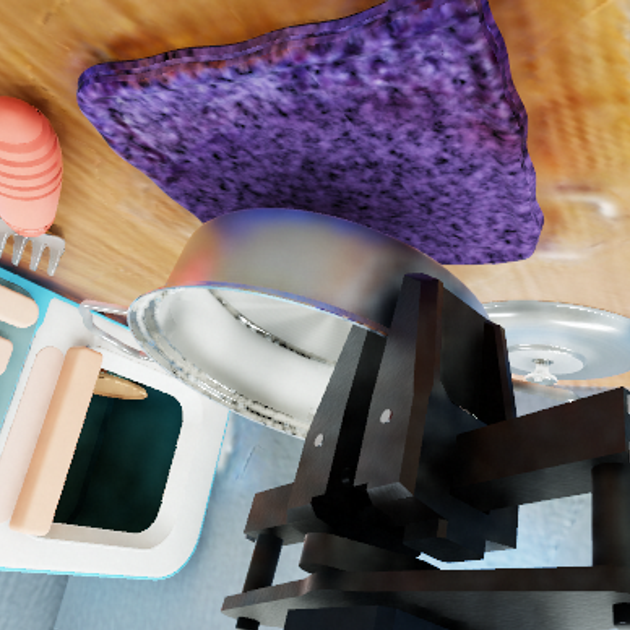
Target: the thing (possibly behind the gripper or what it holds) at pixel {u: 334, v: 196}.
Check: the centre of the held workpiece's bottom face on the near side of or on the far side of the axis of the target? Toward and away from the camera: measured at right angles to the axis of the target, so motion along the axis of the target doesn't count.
Far side
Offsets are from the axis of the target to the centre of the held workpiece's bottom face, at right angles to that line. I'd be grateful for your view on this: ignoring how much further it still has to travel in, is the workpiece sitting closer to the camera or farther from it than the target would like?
farther
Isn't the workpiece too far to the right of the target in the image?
Yes
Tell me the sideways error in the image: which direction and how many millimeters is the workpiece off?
Right, 8.0 mm
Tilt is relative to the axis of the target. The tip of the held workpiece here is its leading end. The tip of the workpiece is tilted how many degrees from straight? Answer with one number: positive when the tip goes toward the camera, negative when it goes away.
-6°
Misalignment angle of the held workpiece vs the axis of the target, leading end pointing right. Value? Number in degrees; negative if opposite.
8
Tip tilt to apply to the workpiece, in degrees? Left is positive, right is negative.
+8°
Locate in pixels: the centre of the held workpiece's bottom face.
(340, 303)
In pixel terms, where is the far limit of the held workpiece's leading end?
(324, 357)
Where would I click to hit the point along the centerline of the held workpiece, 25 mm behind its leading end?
(312, 379)
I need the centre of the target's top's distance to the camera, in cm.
19.2 cm
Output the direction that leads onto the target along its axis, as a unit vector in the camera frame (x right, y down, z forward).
[0.17, -0.93, 0.32]
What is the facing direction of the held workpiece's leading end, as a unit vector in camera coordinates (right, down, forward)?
[0.29, -0.86, 0.43]
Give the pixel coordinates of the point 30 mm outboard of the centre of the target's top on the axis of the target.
(313, 291)
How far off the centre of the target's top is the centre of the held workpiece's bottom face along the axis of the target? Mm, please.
28.0 mm
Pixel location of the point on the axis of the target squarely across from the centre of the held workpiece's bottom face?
(315, 284)
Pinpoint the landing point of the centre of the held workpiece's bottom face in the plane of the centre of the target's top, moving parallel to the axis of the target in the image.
(356, 219)
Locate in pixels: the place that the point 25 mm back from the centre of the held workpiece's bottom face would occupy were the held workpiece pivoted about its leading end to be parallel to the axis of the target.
(324, 385)
